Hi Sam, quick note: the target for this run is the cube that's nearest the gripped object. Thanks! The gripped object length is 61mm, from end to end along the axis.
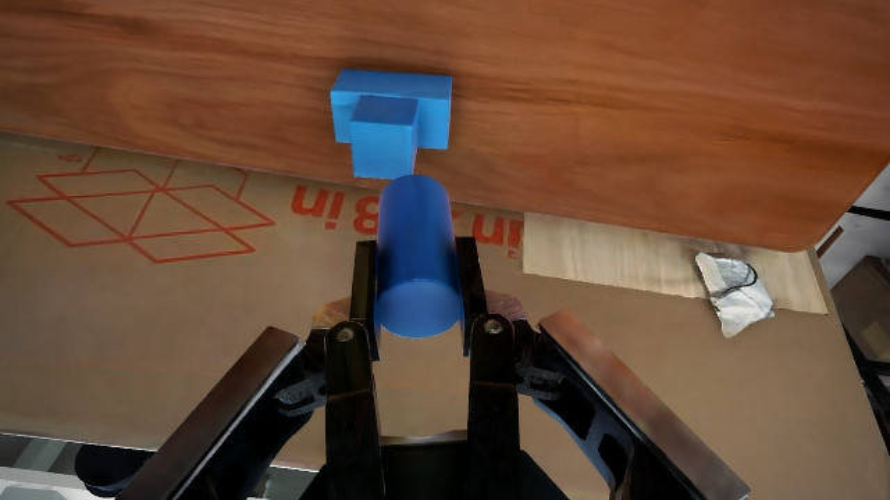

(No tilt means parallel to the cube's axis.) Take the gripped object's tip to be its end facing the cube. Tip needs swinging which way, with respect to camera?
Toward the camera.
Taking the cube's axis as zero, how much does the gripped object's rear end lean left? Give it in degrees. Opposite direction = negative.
-7
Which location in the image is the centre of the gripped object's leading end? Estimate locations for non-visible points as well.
(414, 203)
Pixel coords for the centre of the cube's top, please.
(381, 153)
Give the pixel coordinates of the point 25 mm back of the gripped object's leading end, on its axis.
(415, 241)
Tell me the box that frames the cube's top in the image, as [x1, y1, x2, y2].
[348, 121, 412, 182]
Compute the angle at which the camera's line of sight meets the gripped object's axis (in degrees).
36
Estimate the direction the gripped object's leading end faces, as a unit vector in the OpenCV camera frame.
[-0.07, -0.66, 0.75]
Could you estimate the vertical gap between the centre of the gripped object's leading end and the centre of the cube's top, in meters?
0.0337
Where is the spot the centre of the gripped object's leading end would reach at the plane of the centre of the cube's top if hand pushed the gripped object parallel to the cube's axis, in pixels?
(421, 160)
